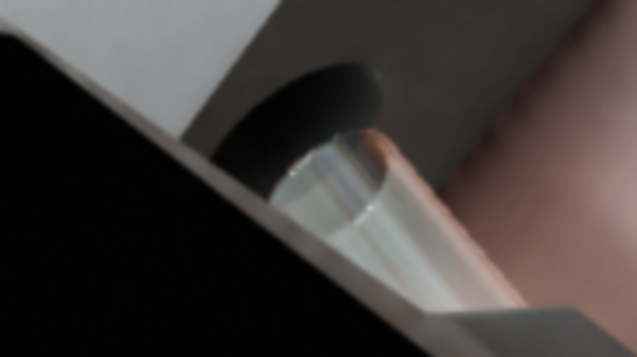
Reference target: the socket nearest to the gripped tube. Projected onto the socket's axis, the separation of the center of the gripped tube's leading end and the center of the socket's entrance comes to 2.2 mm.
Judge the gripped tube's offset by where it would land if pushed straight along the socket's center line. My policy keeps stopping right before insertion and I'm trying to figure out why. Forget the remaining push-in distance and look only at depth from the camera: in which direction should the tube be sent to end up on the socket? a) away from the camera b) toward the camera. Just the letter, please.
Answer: b
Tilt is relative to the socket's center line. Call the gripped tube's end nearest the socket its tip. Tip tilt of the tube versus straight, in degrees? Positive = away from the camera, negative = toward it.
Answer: +9°
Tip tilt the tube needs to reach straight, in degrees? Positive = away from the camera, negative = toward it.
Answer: -9°
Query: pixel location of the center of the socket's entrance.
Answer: (294, 143)
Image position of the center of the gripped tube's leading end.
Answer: (330, 187)
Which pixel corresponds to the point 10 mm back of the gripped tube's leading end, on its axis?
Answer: (400, 279)
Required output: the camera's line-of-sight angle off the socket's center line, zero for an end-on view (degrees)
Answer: 63°
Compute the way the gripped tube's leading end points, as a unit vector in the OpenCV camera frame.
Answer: [-0.53, -0.51, 0.67]
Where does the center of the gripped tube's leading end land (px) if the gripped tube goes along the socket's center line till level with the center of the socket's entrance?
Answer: (315, 168)
